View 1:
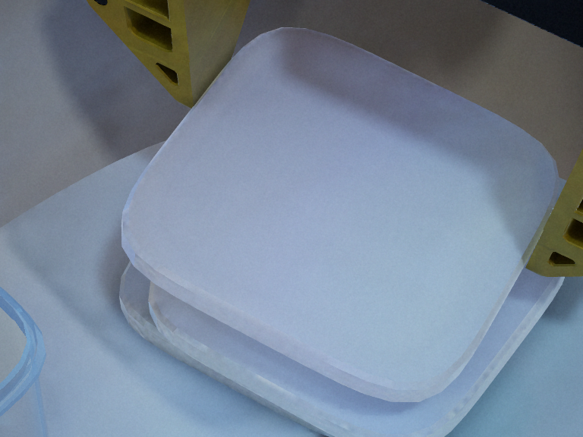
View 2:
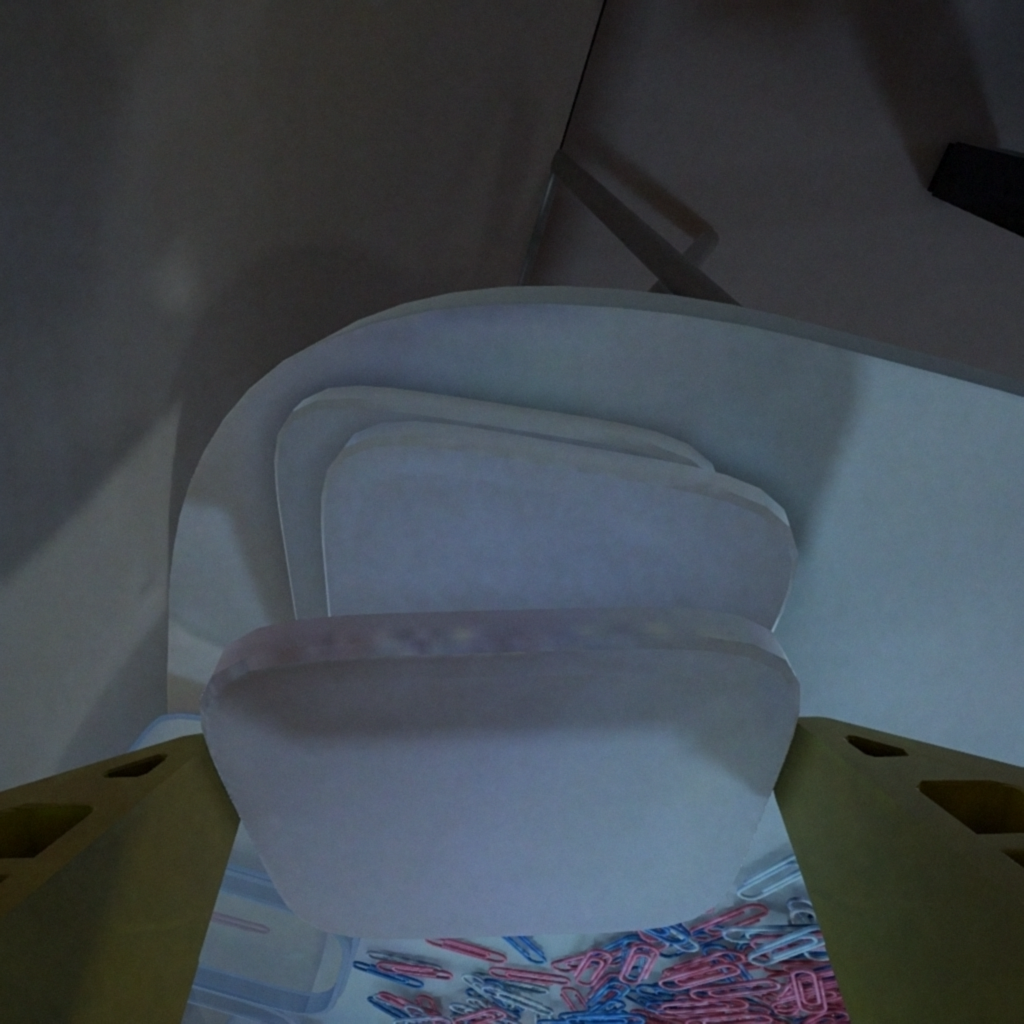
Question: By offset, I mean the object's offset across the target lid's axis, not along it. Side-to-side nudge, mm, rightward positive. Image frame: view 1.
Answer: 4.0 mm

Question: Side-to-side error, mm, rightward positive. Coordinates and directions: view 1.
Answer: -4.0 mm

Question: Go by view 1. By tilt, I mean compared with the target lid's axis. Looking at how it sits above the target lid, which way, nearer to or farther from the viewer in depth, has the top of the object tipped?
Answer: Toward the viewer

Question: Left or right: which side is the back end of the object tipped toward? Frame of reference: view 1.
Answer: Right

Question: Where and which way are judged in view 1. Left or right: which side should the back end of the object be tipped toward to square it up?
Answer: Left

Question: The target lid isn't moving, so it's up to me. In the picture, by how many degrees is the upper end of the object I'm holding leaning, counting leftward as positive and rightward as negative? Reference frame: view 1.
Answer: -9°

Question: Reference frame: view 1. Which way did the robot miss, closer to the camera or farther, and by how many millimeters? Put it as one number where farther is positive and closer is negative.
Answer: -5.6 mm

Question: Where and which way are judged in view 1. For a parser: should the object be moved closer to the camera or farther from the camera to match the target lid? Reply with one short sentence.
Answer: It should be moved farther from the camera.

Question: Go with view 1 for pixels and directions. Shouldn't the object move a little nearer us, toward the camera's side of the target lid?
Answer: No

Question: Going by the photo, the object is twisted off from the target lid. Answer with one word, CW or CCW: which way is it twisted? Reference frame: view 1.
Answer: CCW
